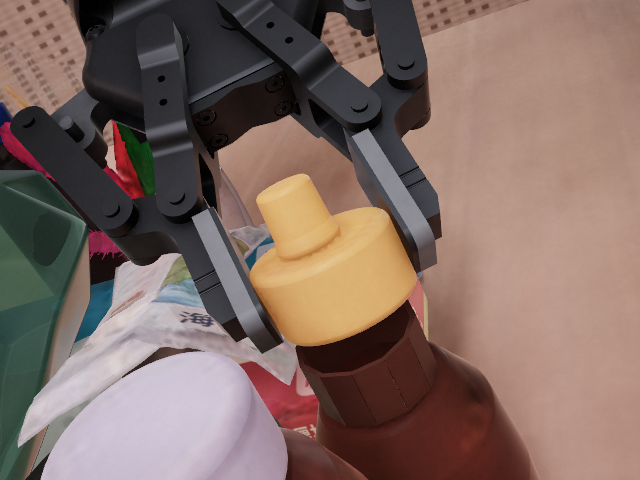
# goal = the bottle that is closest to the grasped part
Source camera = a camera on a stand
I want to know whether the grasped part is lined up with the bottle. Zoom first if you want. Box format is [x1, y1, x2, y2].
[230, 130, 580, 480]
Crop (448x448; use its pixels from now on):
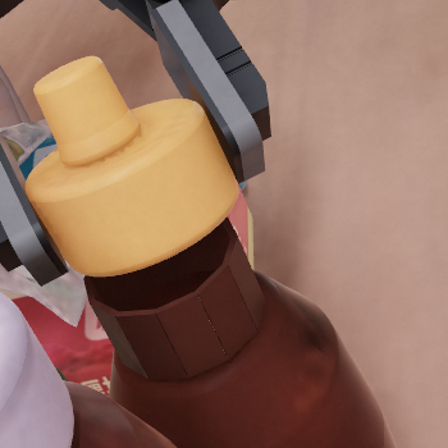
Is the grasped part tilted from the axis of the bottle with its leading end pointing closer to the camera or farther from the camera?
Closer
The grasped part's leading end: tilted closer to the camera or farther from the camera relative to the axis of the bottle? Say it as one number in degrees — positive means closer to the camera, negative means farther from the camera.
12
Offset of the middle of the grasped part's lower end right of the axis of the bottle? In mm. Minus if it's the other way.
2.1
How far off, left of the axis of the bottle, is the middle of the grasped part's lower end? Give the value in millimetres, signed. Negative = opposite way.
-2.1
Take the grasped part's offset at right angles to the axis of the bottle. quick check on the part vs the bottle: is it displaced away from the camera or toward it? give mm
away from the camera, 2.7 mm
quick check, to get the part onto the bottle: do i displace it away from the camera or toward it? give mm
toward the camera, 2.7 mm
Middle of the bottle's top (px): (158, 257)
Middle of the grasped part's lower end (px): (154, 226)
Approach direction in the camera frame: [0.39, 0.80, 0.46]
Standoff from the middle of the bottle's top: 5.7 mm
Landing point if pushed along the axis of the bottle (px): (164, 246)
